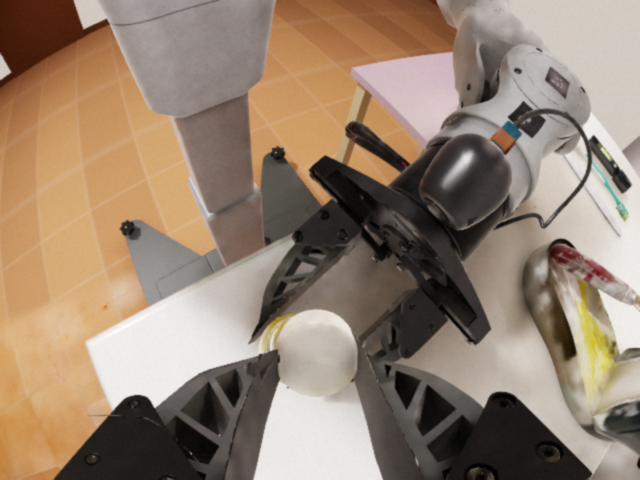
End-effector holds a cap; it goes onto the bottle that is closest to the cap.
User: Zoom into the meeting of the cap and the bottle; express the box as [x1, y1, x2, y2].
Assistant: [260, 260, 390, 390]
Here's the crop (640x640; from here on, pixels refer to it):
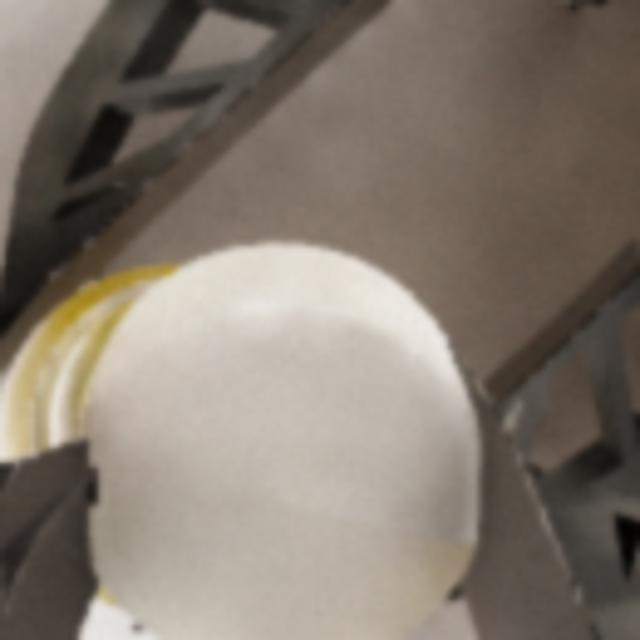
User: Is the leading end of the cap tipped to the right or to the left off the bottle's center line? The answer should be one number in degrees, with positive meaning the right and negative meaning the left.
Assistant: 5
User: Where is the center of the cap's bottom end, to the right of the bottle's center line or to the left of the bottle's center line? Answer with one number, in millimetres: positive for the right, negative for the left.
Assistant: 4.8
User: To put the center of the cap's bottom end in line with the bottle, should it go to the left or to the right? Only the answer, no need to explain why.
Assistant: left
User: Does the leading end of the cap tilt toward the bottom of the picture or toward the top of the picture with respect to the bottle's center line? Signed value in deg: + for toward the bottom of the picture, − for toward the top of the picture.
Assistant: -24
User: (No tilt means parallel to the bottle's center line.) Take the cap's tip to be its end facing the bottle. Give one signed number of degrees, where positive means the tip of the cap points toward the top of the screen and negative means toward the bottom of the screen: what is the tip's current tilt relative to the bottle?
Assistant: 24
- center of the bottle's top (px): (208, 430)
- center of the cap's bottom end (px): (276, 422)
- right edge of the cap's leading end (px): (463, 428)
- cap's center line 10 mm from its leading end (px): (279, 468)
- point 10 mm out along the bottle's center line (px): (217, 423)
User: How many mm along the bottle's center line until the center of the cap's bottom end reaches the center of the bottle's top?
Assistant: Unclear from nearly end-on: probably 1 to 15 mm. A look from the side would help.
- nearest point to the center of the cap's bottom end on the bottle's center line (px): (219, 422)
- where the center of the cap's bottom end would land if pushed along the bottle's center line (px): (260, 430)
